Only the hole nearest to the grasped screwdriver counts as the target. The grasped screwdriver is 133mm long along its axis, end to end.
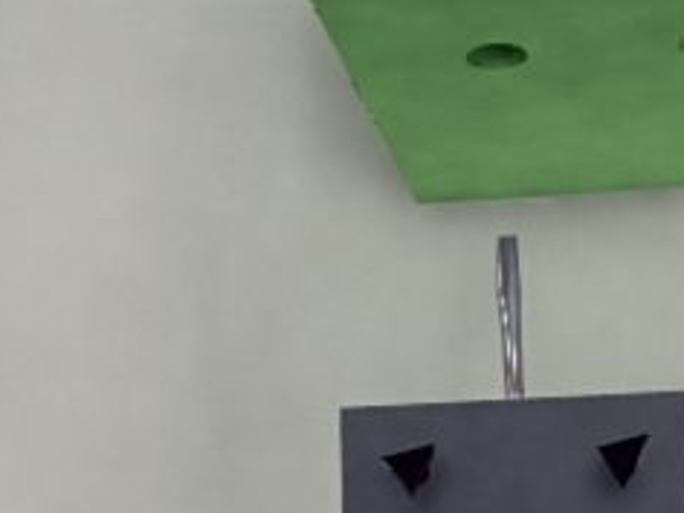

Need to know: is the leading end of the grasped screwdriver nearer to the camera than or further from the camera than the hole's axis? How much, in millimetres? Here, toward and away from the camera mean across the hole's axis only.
nearer, 0.3 mm
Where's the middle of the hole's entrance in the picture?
(496, 57)
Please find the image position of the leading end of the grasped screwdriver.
(506, 236)
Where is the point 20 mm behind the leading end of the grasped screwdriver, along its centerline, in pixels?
(513, 378)
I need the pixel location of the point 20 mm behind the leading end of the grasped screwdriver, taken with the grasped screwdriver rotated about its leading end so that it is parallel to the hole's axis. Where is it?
(514, 377)
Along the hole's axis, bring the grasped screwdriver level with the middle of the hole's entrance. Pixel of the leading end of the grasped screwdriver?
(495, 56)
